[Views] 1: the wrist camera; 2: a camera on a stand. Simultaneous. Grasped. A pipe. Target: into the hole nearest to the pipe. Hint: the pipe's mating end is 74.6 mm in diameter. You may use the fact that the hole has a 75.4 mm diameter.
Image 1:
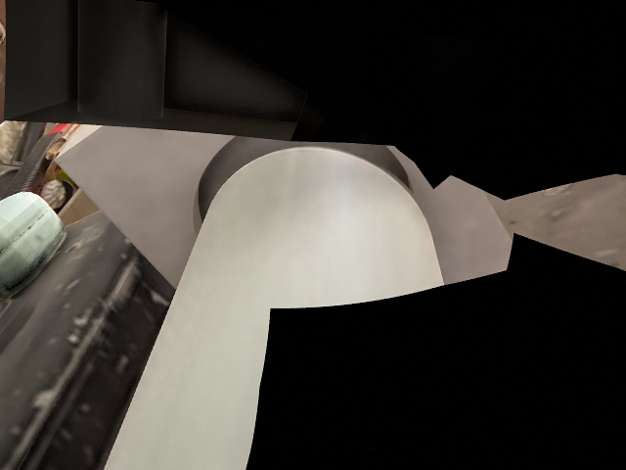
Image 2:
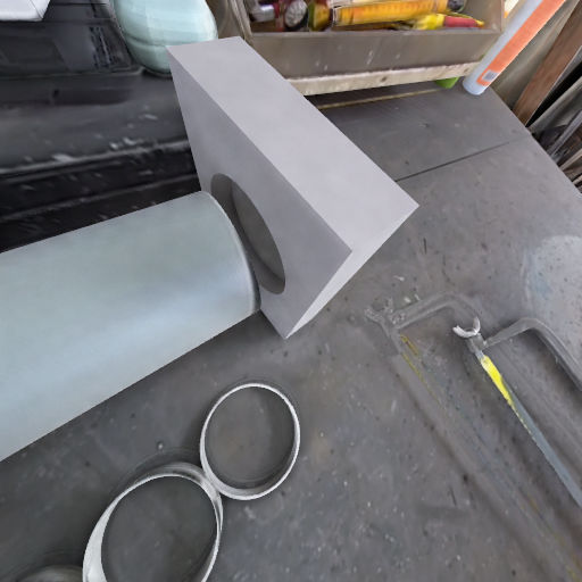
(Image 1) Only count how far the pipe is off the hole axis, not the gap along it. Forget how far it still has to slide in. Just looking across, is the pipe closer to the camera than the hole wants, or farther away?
farther away
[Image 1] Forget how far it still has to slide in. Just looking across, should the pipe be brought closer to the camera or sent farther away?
closer
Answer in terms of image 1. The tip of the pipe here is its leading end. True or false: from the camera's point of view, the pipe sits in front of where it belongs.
False
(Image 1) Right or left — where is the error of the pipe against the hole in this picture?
Right
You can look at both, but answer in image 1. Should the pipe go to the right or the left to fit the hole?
It should go to the left.
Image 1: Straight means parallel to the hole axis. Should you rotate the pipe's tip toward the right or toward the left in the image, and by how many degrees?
Toward the left, 4.3°
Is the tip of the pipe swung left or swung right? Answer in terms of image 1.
It's swung right.
